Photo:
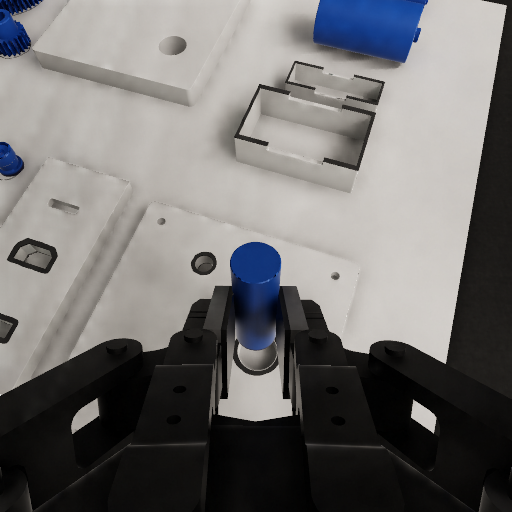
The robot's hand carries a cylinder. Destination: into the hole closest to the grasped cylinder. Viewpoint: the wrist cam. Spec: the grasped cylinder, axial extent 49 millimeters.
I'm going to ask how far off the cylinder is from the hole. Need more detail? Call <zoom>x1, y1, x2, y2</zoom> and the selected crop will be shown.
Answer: <zoom>180, 230, 340, 390</zoom>
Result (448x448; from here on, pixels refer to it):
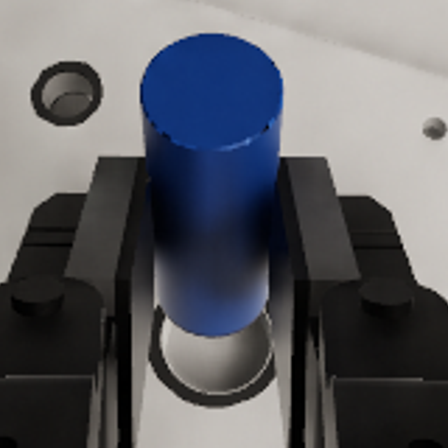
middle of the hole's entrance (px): [217, 338]
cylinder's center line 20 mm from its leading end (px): [212, 217]
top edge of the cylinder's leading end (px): [212, 236]
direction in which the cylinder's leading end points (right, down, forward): [0.00, 0.58, 0.81]
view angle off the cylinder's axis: 26 degrees
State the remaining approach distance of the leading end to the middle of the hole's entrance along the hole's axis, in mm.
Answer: Unclear from nearly end-on: about 12 to 33 mm. A side view would settle it.
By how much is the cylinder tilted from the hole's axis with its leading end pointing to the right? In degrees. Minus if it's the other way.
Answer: -1
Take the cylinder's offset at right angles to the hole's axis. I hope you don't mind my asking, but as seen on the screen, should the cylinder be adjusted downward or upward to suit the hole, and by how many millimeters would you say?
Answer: Downward, 2.2 mm
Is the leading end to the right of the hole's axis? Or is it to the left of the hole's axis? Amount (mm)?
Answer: 0.4 mm left
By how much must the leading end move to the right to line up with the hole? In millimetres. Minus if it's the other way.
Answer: 0.4
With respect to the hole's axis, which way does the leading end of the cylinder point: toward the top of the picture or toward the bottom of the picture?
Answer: down
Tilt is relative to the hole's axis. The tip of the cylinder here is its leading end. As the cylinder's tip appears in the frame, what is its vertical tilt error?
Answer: Tip tilted down
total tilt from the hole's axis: 10 degrees
